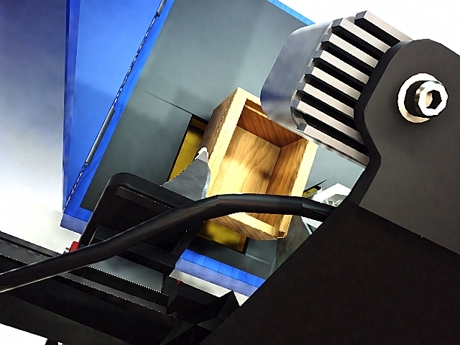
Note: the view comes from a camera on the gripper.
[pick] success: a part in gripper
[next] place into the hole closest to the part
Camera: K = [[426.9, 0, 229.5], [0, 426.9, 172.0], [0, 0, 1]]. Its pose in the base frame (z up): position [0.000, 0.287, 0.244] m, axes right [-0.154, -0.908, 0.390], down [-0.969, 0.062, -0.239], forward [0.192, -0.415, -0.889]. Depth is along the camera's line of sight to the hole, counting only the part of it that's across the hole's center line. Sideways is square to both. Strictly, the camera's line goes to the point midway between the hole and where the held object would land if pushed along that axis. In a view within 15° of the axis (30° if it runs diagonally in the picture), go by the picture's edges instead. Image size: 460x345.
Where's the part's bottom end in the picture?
(234, 174)
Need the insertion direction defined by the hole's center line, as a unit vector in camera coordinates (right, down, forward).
[-0.39, 0.24, 0.89]
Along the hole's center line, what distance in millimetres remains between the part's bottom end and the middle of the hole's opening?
3 mm
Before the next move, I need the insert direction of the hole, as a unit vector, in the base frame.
[0.00, 0.00, -1.00]
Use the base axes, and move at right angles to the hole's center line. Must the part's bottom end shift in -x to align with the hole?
yes
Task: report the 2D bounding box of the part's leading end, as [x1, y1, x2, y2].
[174, 109, 287, 240]
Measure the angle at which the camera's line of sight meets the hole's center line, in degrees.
25°
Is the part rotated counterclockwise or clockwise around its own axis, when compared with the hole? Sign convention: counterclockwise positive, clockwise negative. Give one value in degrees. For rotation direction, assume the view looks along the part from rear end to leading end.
-1
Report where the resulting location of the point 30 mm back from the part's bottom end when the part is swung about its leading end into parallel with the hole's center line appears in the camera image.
(261, 159)
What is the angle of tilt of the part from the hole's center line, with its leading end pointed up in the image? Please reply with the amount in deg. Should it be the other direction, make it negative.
3
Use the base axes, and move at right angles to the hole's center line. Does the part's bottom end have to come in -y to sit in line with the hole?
no
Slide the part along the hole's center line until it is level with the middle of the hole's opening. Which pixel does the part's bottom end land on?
(232, 175)
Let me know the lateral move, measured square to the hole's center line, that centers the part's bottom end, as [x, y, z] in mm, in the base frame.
[-3.3, 8.7, 0.0]
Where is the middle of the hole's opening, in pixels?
(218, 183)
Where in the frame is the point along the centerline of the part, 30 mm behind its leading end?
(259, 164)
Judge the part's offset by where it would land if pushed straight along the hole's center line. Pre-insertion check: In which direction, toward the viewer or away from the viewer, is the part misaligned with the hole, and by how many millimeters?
Away from the viewer, 9 mm
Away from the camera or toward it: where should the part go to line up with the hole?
Toward it
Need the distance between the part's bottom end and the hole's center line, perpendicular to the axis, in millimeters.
9 mm
